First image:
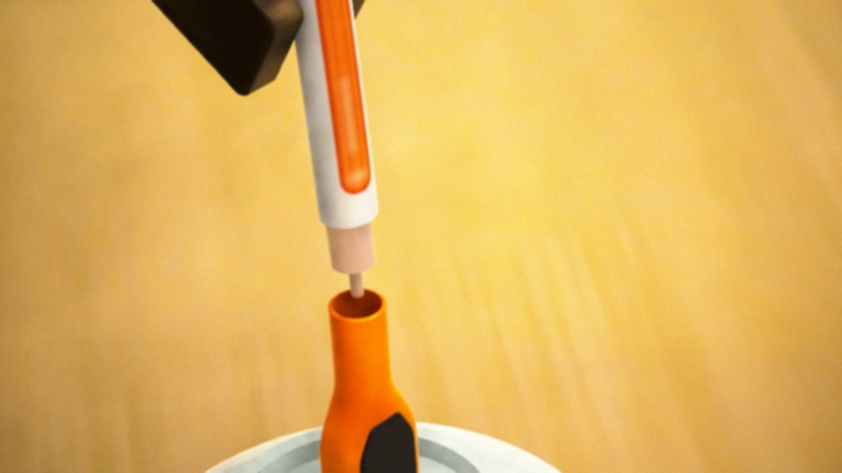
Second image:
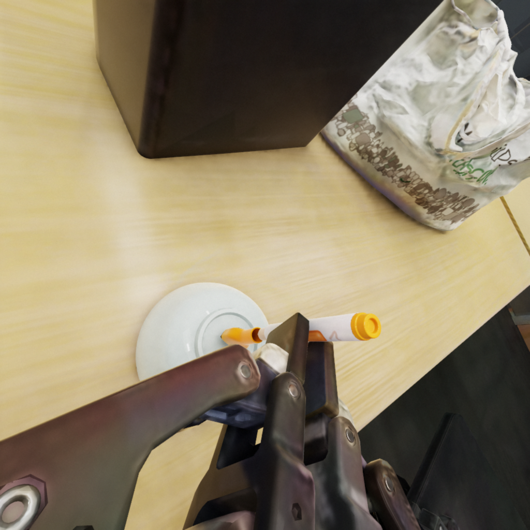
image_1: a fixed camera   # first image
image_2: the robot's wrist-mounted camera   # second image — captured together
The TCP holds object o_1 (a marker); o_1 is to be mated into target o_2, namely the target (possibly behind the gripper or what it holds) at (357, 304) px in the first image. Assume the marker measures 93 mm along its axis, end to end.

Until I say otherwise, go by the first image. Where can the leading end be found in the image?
(358, 297)

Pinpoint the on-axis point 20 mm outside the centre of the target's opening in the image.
(349, 209)

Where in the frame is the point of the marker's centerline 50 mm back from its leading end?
(323, 46)

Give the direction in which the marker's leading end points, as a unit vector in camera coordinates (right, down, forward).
[0.11, 0.85, 0.52]

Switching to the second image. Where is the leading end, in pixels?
(258, 334)

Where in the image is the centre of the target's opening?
(257, 335)

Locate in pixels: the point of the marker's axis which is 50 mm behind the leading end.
(302, 332)

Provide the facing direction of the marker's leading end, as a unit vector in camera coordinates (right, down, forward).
[-0.46, 0.25, 0.85]

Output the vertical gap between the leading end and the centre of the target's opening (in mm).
1.4 mm

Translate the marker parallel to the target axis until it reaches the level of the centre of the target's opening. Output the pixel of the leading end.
(257, 334)

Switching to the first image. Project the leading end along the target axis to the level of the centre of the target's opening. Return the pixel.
(358, 303)

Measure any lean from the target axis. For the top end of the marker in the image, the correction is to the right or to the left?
right

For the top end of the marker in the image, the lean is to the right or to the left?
left

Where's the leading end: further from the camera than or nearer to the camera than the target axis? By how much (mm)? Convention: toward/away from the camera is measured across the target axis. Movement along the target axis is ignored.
Further, 0.1 mm

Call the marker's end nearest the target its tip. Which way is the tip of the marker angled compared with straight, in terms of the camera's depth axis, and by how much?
Toward the camera, 3°

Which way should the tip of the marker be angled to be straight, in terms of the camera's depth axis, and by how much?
Away from the camera, 3°

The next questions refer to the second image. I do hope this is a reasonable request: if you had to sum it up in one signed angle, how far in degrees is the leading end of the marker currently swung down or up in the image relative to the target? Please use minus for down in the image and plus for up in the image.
+3°

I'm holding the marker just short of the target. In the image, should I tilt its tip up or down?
Down

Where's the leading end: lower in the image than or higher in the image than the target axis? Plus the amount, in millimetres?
Higher, 0.3 mm
